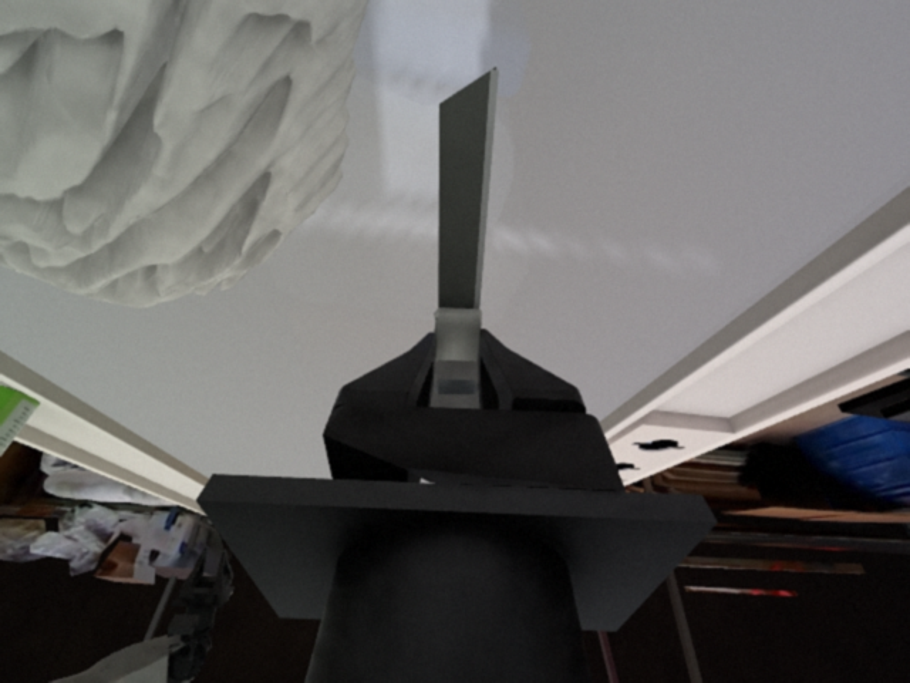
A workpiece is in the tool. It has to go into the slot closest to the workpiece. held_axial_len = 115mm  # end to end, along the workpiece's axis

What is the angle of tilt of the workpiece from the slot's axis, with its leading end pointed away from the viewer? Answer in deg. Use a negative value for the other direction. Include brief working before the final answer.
If it were straight, the workpiece would be seen about 32° from end-on
It's seen about 52° from end-on
Its tail end leans 52 - 32 = 20° away from the viewer, so its leading end points toward the viewer
Final answer: -20

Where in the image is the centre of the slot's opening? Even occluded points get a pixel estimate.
(456, 387)

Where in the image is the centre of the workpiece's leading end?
(456, 359)

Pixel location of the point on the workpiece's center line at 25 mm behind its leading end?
(458, 315)

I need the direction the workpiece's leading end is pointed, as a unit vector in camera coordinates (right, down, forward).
[-0.03, 0.82, 0.57]

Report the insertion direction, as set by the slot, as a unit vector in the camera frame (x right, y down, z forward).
[-0.03, 0.57, 0.82]

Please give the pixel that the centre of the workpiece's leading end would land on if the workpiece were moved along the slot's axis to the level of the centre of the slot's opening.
(455, 387)
